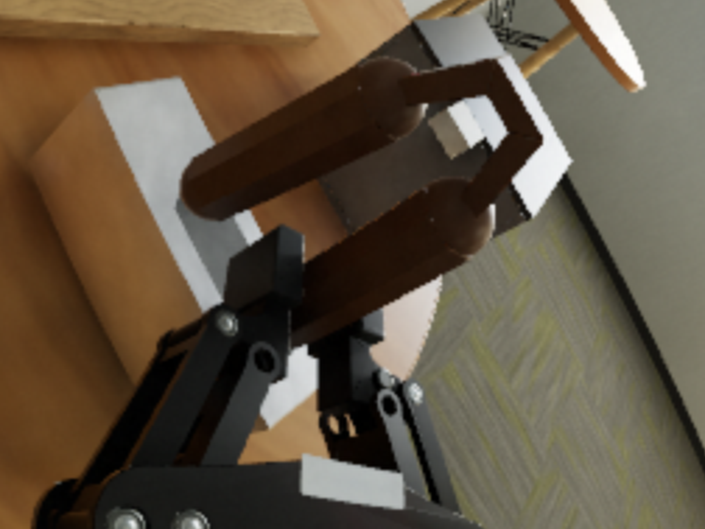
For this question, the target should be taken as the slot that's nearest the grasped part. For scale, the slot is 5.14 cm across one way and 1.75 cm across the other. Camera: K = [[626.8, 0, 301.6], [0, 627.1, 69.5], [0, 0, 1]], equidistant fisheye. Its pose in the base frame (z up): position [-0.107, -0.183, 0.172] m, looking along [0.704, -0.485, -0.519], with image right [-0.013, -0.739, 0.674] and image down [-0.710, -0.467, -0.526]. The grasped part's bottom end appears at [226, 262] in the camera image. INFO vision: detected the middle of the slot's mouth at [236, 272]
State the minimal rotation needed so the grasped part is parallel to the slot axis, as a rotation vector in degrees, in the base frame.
[-2, 0, 0]
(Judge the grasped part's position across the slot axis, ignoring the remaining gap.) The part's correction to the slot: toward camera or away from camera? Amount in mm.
Away from camera, 7.8 mm.
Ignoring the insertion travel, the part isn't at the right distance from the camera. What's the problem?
It's too close to the camera.
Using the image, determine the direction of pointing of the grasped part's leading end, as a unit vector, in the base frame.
[-0.01, 0.04, -1.00]
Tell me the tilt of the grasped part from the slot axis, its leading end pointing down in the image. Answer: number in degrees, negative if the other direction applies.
-1
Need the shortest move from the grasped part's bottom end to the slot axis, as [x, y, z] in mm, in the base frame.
[2.7, -8.0, 0.0]
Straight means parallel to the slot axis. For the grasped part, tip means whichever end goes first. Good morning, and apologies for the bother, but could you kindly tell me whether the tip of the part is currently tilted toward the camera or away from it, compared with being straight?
Toward
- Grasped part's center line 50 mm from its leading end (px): [390, 175]
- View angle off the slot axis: 44 deg
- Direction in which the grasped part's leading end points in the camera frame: [-0.70, 0.51, 0.50]
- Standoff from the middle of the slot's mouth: 6.8 mm
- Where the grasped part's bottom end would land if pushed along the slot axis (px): [210, 271]
